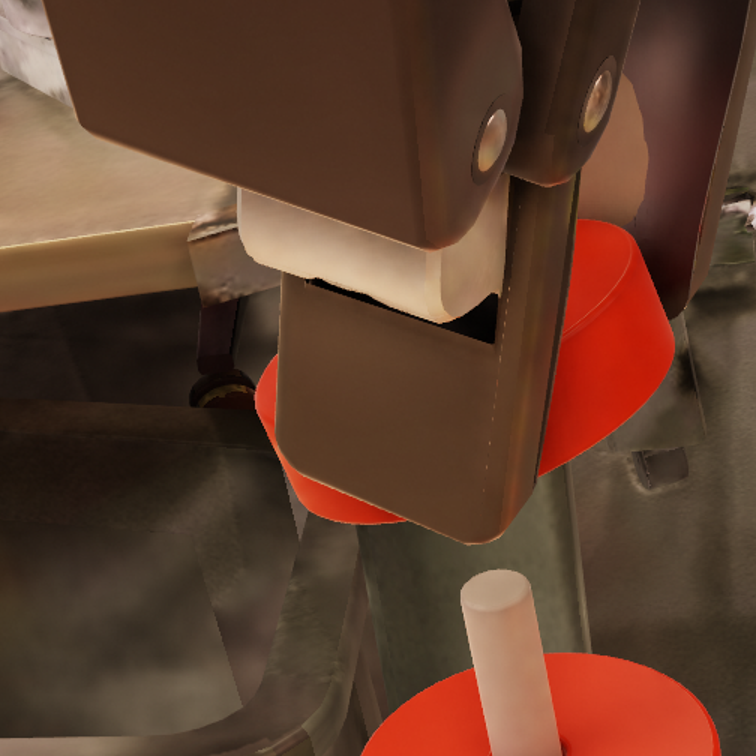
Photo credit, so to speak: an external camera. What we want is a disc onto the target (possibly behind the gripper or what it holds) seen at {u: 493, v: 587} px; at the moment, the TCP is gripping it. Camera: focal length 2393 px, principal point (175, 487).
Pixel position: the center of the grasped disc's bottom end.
(482, 415)
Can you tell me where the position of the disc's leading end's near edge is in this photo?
(494, 499)
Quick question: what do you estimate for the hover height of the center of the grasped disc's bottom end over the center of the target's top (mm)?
20.6
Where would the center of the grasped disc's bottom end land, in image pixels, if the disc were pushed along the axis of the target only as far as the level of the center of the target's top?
(518, 600)
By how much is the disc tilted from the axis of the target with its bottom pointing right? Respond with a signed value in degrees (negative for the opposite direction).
+12
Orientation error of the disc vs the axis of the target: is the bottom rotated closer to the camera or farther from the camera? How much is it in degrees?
7° closer
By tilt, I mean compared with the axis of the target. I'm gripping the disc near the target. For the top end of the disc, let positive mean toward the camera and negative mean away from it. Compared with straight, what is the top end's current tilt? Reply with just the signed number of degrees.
-7
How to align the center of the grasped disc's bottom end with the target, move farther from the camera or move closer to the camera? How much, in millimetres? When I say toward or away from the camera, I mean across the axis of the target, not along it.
3.0 mm farther
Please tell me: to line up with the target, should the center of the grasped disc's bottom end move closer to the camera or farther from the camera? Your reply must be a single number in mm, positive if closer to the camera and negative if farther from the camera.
-3.0
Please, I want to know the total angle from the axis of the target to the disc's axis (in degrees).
14
